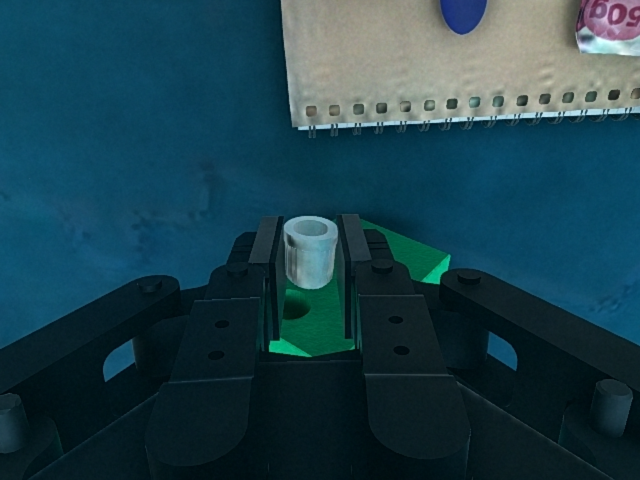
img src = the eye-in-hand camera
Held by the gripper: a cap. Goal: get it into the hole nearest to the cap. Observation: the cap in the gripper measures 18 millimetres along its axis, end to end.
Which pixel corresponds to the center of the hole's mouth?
(287, 304)
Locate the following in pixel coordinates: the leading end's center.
(309, 278)
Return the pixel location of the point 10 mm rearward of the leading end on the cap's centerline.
(310, 250)
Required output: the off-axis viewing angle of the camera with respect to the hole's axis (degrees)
50
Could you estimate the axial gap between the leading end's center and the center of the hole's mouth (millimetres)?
17.3
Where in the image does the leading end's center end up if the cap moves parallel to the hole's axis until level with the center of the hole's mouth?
(307, 321)
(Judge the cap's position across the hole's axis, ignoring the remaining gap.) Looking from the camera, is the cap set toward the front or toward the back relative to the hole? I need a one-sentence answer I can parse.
It is set toward the front.
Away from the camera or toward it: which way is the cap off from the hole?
toward
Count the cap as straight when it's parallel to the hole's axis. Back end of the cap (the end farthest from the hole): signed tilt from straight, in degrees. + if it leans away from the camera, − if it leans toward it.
4°
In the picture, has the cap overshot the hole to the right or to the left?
It has overshot to the right.
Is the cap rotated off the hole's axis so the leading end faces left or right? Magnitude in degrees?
1° left
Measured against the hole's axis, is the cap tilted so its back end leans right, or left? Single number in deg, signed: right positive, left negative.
1
